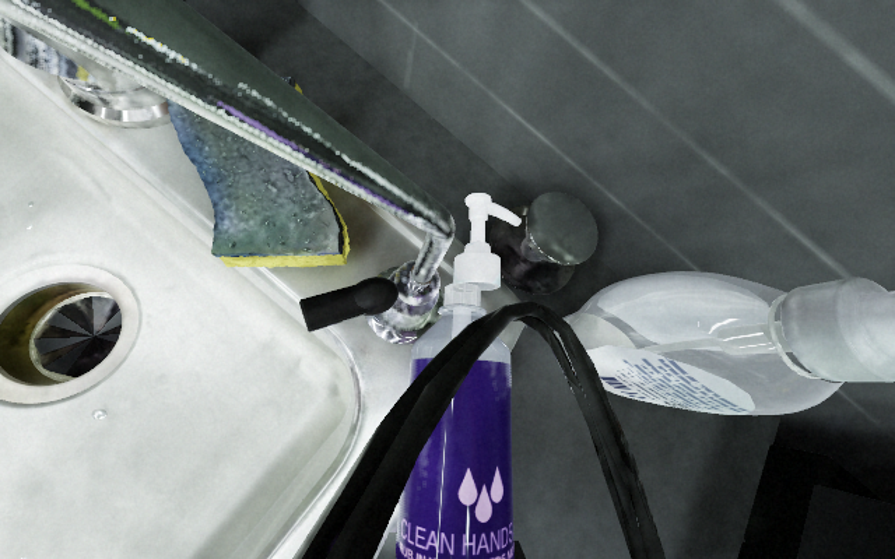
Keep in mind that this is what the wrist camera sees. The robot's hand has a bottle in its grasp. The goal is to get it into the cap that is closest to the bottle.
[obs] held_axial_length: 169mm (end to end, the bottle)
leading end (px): (462, 288)
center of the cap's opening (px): (476, 286)
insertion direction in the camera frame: [0.04, -0.97, 0.22]
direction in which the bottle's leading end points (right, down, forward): [0.05, -0.95, 0.32]
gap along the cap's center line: 2 mm
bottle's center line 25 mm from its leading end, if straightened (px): (461, 337)
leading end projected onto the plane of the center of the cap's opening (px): (462, 284)
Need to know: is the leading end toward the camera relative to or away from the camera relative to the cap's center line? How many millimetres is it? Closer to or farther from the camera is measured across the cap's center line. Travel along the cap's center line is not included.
Hard to tell from this view: somewhere between 14 mm toward and 1 mm away. I'd look again from closer, or from another side.
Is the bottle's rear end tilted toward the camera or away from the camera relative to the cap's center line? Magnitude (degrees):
toward, 6°
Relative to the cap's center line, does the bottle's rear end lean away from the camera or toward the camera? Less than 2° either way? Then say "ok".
toward
